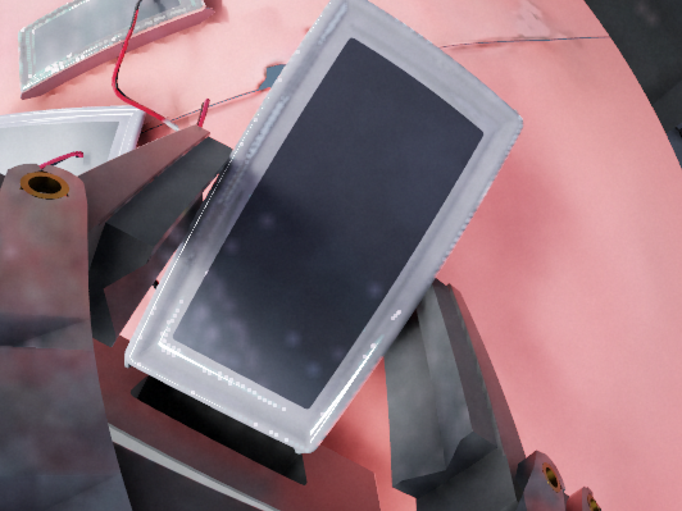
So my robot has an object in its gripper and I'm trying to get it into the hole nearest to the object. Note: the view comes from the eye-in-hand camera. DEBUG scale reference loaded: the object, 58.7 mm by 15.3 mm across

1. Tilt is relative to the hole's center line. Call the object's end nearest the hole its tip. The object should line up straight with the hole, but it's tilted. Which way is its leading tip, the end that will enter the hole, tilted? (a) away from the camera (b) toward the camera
b
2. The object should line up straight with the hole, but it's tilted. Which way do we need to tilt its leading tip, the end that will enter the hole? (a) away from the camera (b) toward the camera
a
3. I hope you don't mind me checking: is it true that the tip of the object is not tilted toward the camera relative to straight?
No
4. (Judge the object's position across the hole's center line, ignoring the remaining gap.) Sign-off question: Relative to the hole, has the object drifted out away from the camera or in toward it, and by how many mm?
In toward the camera, 6 mm
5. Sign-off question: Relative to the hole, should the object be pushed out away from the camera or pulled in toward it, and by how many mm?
Out away from the camera, 6 mm
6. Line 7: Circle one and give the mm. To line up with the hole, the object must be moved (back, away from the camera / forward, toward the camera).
Back, away from the camera, 6 mm
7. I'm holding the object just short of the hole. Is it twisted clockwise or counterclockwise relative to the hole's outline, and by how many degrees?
Counterclockwise, 3 degrees.
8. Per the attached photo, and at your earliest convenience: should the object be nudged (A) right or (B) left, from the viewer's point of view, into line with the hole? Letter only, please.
A
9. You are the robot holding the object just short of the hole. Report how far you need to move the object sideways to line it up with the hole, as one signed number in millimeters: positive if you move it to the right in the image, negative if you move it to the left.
+5 mm
